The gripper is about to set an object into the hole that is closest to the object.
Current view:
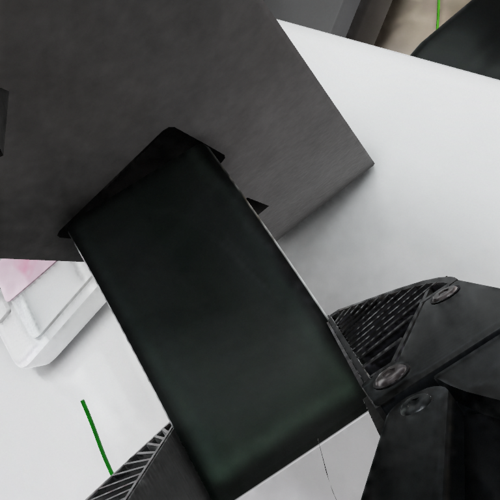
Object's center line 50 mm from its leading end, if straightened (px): (227, 330)
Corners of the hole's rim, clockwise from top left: (53, 236), (169, 124), (228, 156), (129, 244)
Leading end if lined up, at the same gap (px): (147, 196)
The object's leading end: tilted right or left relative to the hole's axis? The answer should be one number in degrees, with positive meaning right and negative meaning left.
-0.4
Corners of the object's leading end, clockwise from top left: (62, 223), (200, 137), (219, 182), (108, 252)
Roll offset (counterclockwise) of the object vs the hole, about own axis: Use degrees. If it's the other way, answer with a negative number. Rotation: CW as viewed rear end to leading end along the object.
-21.0
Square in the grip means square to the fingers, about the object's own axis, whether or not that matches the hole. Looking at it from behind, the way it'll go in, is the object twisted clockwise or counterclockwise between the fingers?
clockwise
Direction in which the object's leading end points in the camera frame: [-0.53, -0.80, 0.28]
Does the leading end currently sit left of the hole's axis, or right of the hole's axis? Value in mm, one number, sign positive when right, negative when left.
0
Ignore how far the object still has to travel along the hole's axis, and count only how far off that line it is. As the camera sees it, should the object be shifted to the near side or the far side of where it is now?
the near side
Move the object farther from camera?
No
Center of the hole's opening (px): (146, 194)
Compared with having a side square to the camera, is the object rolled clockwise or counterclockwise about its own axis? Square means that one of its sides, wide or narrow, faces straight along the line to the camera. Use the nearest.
Counterclockwise
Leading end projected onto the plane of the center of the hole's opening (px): (148, 197)
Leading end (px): (149, 200)
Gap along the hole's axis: 1 mm
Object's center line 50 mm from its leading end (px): (228, 330)
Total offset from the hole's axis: 3 mm
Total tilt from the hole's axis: 0.5 deg
